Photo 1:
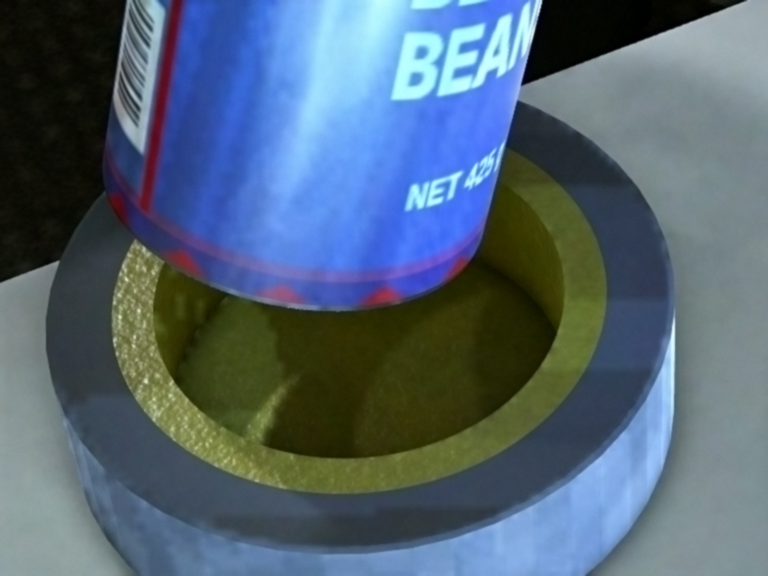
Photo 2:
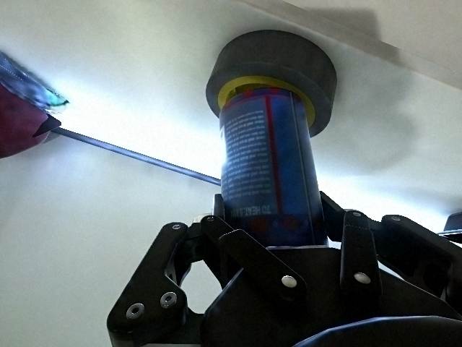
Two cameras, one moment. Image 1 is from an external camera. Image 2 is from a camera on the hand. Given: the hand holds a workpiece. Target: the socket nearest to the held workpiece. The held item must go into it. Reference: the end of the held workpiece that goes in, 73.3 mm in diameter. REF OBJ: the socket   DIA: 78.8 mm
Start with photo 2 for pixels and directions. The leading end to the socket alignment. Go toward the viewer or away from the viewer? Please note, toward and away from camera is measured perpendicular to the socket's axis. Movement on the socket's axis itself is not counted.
away
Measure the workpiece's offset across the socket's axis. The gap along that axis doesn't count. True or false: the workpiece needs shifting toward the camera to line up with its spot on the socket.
False
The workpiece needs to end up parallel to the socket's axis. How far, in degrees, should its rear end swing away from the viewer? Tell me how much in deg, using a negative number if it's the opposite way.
2
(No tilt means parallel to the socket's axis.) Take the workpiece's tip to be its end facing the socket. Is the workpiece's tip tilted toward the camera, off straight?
No.
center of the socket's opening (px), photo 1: [357, 294]
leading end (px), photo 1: [293, 195]
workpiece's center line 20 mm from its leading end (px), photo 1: [311, 108]
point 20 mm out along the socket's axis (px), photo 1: [348, 223]
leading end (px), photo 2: [260, 115]
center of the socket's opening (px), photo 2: [263, 113]
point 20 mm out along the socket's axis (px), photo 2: [258, 130]
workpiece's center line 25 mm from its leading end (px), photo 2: [263, 141]
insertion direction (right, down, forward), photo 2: [0.29, -0.92, 0.27]
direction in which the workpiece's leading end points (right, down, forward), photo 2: [-0.04, -0.95, 0.31]
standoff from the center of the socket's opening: 14.6 mm
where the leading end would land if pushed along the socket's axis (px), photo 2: [264, 101]
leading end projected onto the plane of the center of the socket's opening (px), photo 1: [301, 247]
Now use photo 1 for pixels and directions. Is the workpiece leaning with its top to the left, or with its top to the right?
Top to the right
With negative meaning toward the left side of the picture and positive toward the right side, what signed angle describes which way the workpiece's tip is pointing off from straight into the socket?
-16°
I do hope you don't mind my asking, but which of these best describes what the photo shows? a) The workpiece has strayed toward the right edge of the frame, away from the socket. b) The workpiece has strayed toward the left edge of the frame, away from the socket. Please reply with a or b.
b
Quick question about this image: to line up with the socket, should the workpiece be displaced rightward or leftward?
It should be displaced rightward.
